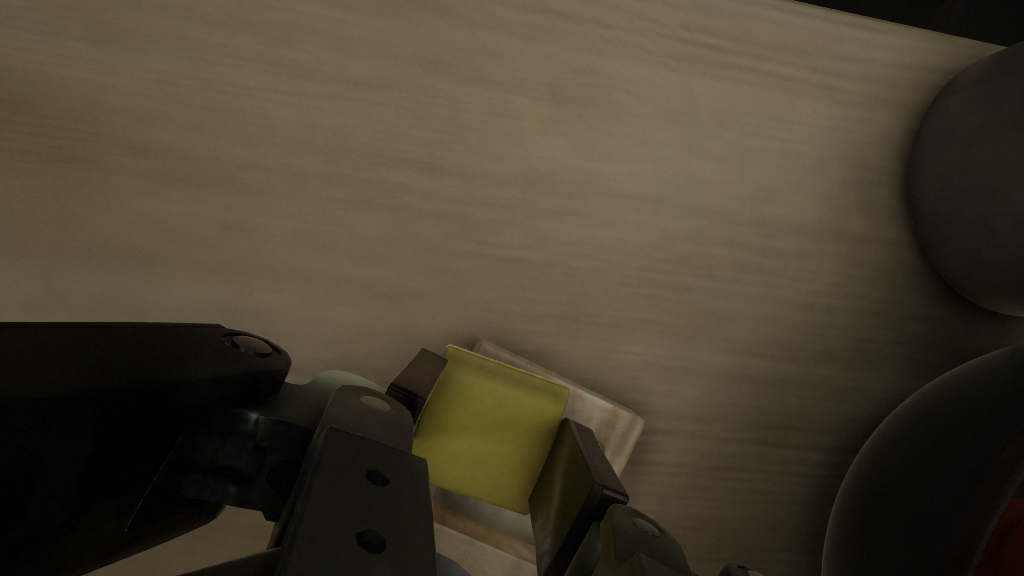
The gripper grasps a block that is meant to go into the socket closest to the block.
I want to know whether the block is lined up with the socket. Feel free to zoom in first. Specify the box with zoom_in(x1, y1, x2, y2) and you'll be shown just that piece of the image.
zoom_in(310, 26, 860, 576)
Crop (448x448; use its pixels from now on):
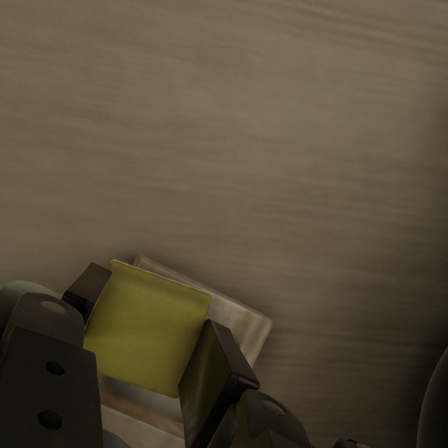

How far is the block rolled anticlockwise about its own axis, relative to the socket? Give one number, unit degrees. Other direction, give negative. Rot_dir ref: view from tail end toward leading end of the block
6

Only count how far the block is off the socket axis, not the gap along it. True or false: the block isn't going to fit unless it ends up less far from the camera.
False

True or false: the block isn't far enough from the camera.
True

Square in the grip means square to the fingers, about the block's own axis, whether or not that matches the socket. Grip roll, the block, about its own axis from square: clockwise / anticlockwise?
anticlockwise

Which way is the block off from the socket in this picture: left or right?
left

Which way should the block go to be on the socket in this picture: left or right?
right

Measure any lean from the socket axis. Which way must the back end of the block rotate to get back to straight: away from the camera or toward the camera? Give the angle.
Away from the camera, 5°

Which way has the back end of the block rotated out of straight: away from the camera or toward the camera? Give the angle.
Toward the camera, 5°

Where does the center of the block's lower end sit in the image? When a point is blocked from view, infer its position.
[142, 322]

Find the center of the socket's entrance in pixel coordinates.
[169, 371]

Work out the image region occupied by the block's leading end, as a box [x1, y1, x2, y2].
[76, 258, 206, 387]

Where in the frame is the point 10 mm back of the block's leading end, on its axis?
[144, 329]

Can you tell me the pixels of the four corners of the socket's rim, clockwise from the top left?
[143, 295], [243, 342], [194, 444], [92, 400]

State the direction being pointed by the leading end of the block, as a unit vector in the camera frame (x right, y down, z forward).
[-0.11, 0.06, 0.99]

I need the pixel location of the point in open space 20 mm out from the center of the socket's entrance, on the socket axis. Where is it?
[178, 397]

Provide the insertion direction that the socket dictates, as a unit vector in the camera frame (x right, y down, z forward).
[-0.12, -0.02, 0.99]

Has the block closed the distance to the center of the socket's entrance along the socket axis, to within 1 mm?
no

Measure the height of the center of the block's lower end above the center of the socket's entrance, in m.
0.0099 m

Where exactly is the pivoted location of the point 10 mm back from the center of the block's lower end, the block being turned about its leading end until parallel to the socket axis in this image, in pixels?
[145, 332]

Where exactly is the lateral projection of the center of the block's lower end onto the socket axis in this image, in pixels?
[173, 383]

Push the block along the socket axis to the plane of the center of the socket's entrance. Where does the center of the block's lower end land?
[140, 314]
